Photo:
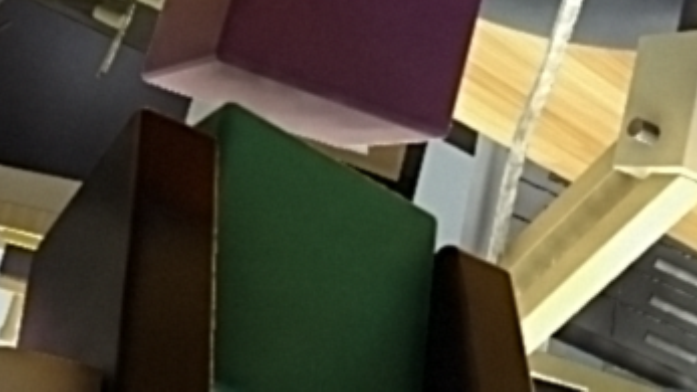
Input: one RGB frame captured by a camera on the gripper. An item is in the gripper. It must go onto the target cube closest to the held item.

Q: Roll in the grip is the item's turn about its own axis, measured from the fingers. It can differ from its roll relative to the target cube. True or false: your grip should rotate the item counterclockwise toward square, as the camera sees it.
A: True
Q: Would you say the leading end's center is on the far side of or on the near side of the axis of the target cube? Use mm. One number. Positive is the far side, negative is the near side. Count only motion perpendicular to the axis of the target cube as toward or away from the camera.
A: -4.4
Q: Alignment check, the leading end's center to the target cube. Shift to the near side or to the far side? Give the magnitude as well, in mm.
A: far side, 4.4 mm
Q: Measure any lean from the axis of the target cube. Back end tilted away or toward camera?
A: toward
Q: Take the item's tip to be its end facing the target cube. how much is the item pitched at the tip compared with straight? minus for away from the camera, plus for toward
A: -26°
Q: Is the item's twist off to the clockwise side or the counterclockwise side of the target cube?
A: clockwise
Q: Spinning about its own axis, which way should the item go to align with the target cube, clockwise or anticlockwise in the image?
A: It should go anticlockwise.
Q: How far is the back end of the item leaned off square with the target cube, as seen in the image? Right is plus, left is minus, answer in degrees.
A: 4°
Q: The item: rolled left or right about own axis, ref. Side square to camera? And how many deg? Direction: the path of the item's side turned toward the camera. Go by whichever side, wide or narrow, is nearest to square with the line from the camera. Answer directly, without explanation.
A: right, 31 degrees
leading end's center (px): x=259, y=205
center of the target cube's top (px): x=286, y=109
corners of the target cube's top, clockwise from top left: x=135, y=79, x=215, y=57, x=452, y=142, x=341, y=150
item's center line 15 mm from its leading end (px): x=232, y=347
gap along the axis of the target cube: 10.5 mm
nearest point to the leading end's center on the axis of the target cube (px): x=258, y=209
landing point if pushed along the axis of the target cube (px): x=289, y=102
